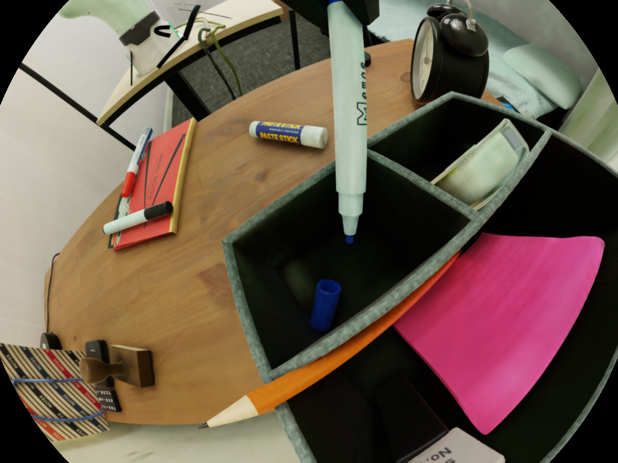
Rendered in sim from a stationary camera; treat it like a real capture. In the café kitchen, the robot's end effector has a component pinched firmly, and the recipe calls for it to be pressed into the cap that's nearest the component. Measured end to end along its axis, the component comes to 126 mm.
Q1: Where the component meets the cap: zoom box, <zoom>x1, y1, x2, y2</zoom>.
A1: <zoom>280, 180, 430, 330</zoom>
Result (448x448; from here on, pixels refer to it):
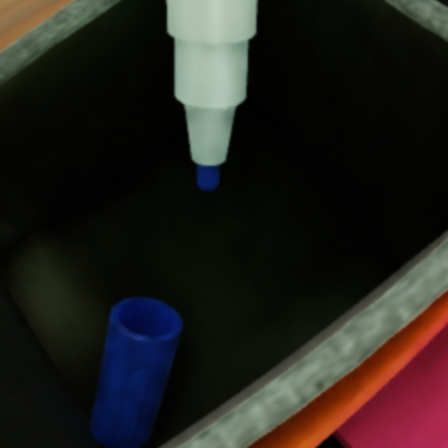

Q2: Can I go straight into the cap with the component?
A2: No. Swing the component's back end 10° right and 6° away from the camera, pivoting on its leading end. Move the component 6 mm left and 2 mm away from the camera. Then push it straight in.

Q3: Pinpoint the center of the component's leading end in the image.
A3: (207, 187)

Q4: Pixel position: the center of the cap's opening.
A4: (147, 318)

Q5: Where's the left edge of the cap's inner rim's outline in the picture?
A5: (118, 311)

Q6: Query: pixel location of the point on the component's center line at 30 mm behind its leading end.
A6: (211, 25)

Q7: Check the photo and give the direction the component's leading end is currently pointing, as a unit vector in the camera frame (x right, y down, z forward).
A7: [0.05, 0.89, 0.46]

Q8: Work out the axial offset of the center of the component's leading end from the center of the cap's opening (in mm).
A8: 33 mm

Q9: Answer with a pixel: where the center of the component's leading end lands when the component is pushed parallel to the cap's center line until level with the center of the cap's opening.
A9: (172, 330)
